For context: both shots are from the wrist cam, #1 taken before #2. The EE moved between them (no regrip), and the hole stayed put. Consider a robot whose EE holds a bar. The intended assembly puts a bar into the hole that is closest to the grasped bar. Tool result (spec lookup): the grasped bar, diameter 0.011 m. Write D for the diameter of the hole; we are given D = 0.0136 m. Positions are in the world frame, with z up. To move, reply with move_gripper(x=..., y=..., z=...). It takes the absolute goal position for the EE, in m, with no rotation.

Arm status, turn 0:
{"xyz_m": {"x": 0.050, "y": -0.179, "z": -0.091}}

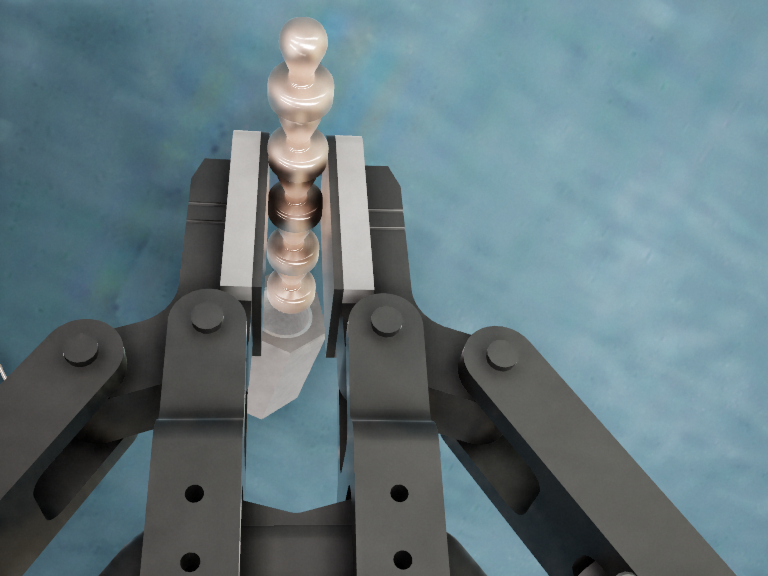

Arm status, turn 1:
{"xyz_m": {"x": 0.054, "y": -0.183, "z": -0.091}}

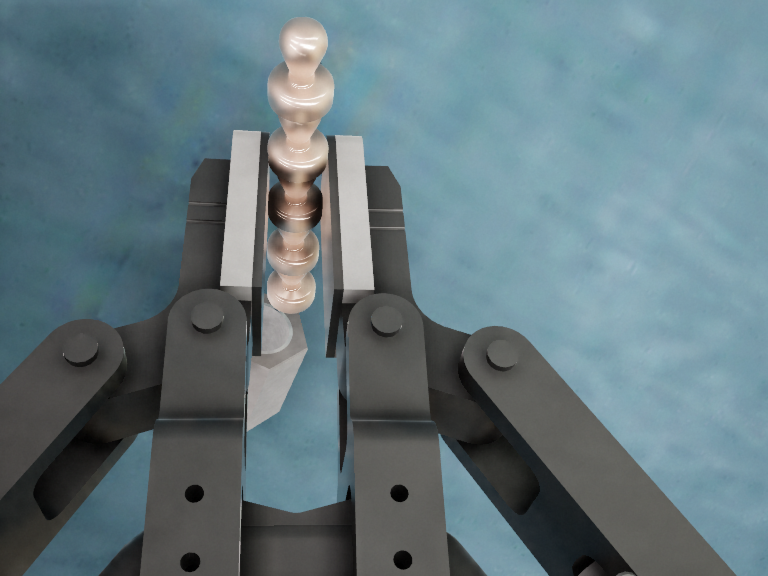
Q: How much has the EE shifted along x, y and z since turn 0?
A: {"x": 0.004, "y": -0.004, "z": 0.000}
